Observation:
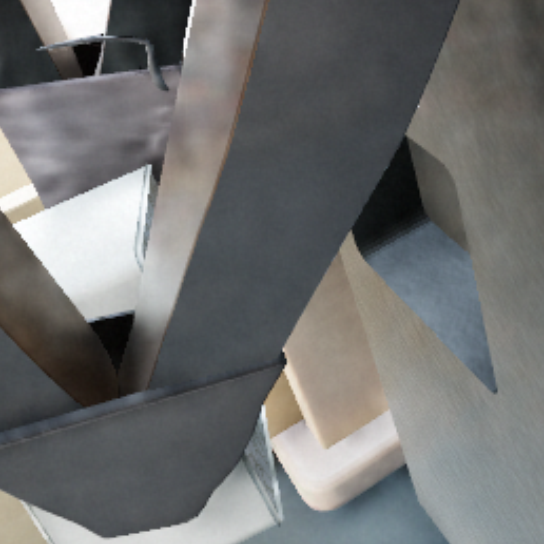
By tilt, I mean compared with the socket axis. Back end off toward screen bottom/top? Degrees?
Toward screen top, 4.1°

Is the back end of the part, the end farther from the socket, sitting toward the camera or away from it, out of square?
Away from it

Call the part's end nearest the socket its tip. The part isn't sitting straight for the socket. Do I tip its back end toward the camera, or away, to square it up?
Toward
